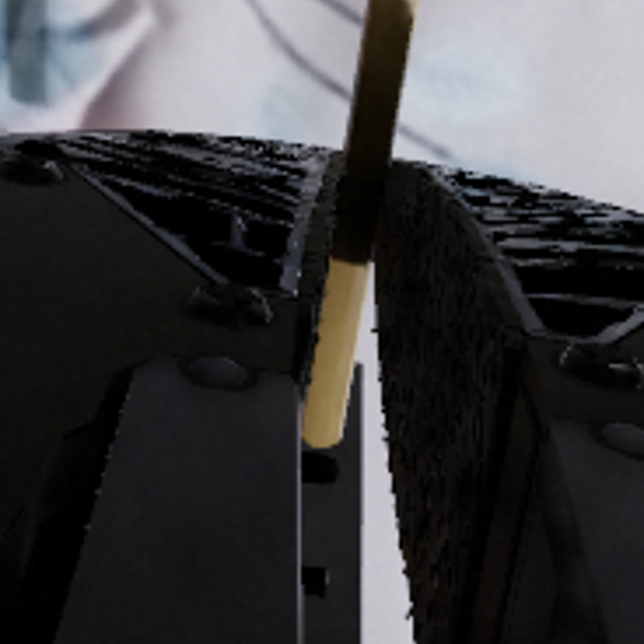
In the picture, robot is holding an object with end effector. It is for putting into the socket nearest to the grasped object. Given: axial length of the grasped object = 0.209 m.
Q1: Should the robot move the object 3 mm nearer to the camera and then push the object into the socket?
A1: No. That move goes the wrong way. Tilt the object's tail end 6° nearer to the camera, pivoting on its leading end. Move the object 3 mm further from the camera. Then slide it straight in.
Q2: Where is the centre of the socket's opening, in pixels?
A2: [313, 467]
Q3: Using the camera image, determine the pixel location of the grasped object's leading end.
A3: [317, 439]
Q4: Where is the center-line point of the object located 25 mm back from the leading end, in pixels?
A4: [352, 240]
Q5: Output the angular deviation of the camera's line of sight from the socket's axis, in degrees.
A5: 54
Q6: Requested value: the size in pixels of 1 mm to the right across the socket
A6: 8.2
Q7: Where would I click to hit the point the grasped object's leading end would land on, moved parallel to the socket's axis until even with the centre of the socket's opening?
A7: [311, 484]
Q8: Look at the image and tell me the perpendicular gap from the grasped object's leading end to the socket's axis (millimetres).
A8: 3
